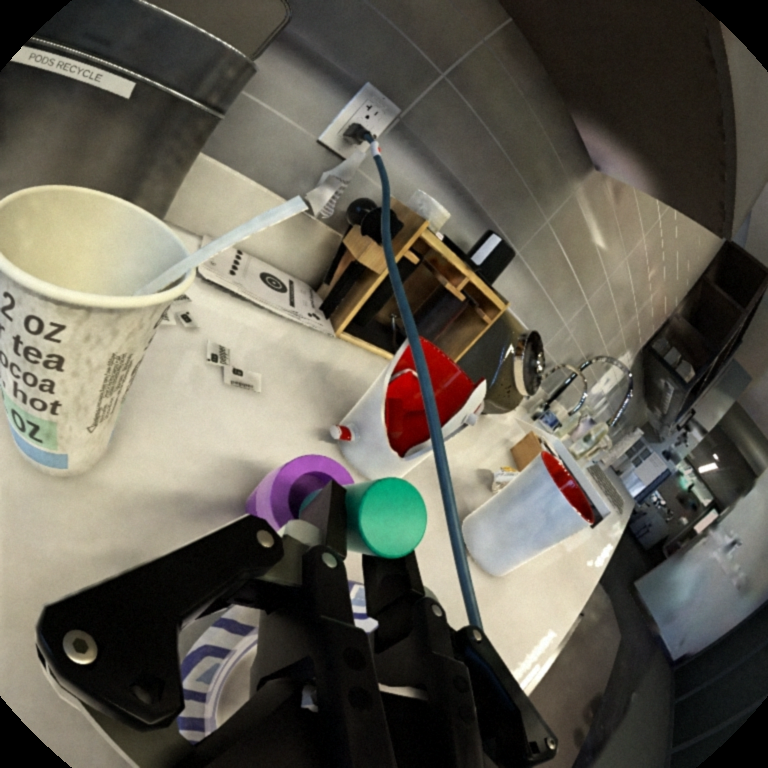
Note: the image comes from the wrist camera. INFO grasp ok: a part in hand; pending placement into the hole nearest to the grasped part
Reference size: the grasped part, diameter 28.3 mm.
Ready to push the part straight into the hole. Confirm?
Not yet. Move the part 8.3 mm toward the top of the picture and 3.3 mm to the near side. Then push it straight in.

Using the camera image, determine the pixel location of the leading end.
(325, 517)

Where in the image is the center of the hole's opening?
(317, 500)

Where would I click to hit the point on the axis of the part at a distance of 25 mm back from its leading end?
(348, 517)

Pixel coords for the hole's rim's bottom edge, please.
(320, 530)

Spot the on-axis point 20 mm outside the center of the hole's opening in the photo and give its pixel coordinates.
(333, 498)

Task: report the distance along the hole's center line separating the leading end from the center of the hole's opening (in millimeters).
0.6 mm

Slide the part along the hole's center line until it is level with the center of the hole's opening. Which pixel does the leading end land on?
(325, 517)

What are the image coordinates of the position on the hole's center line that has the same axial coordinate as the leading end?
(317, 500)

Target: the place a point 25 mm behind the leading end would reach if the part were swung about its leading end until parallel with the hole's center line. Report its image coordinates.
(348, 516)
